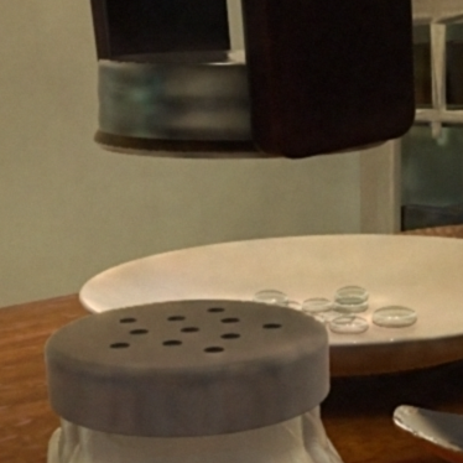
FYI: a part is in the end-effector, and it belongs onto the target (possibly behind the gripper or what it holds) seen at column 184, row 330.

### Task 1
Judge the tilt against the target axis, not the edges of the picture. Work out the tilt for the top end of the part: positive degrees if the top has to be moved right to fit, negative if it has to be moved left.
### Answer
-2°
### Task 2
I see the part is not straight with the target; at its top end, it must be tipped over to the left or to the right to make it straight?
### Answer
It must be tipped to the left.
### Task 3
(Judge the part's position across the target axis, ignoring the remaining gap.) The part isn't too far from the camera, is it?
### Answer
Yes, it is.
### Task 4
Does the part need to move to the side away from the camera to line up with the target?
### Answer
No
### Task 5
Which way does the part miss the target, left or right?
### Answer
right
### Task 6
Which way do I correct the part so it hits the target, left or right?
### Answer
left
